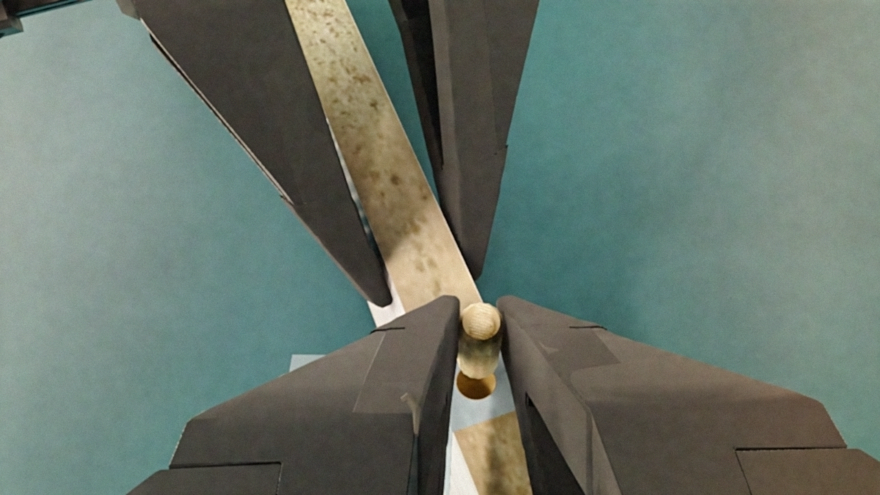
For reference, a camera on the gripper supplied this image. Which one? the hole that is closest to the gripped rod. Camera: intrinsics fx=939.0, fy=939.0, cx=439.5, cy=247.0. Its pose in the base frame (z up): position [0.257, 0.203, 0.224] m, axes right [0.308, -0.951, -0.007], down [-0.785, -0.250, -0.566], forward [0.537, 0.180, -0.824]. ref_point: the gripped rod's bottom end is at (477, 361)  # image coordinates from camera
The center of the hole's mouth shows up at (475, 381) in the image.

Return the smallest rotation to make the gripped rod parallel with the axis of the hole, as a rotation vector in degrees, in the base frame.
[-3, 11, 0]

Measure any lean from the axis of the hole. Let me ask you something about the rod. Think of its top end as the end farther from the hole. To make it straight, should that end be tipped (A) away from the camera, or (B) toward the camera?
A

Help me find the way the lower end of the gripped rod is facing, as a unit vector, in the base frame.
[0.20, 0.06, -0.98]

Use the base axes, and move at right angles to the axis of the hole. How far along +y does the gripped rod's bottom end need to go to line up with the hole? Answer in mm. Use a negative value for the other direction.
0

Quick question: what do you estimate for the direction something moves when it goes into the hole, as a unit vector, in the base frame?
[0.00, 0.00, -1.00]

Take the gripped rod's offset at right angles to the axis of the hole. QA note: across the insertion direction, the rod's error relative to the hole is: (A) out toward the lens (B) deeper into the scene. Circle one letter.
B

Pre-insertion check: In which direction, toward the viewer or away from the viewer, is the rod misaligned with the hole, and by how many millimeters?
Away from the viewer, 2 mm
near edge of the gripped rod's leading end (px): (476, 380)
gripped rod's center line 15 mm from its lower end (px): (479, 338)
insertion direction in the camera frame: [0.01, 0.57, 0.82]
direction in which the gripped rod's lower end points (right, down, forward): [0.01, 0.38, 0.92]
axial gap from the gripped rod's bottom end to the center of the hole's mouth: 5 mm
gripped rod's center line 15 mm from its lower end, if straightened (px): (479, 322)
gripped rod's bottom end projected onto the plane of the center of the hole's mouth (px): (477, 373)
